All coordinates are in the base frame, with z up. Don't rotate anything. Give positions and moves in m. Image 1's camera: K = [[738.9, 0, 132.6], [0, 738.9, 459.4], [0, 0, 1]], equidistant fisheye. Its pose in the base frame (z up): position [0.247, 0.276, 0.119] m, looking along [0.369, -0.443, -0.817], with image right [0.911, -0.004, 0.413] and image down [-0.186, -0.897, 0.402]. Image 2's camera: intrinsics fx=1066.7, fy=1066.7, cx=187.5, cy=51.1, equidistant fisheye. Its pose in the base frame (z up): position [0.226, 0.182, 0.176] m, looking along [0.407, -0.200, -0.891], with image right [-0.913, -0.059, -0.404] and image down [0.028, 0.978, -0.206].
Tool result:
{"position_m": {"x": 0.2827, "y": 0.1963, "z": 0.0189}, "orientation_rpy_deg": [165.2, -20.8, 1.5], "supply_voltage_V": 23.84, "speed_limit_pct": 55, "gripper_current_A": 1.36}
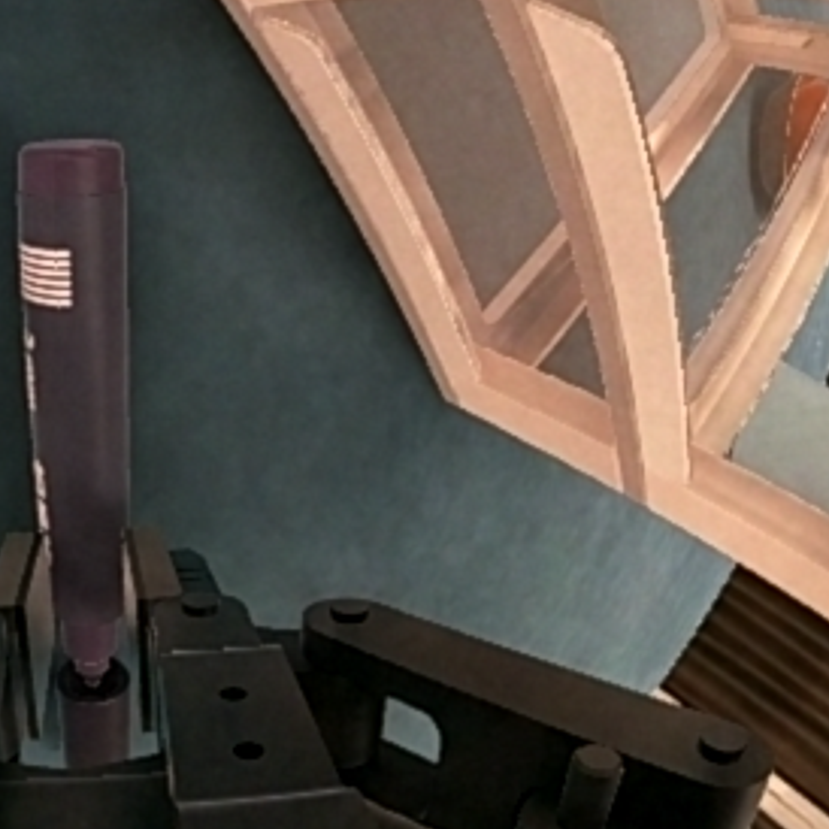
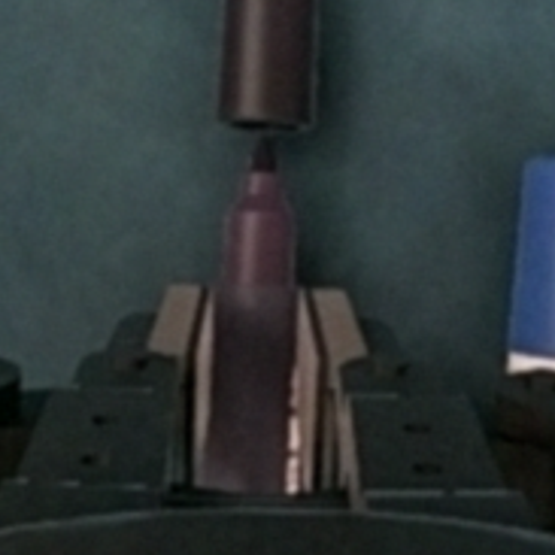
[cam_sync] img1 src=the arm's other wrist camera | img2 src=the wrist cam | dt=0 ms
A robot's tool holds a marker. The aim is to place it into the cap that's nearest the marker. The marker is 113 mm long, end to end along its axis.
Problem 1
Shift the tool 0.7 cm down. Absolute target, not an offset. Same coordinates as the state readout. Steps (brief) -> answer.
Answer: Now at {"x": 0.2827, "y": 0.1963, "z": 0.0189}
Move by {"x": 0.0000, "y": 0.0000, "z": -0.0070}
x: 0.2827 + 0.0000 = 0.2827
y: 0.1963 + 0.0000 = 0.1963
z: 0.0189 - 0.0070 = 0.0119
So: {"x": 0.2827, "y": 0.1963, "z": 0.0119}
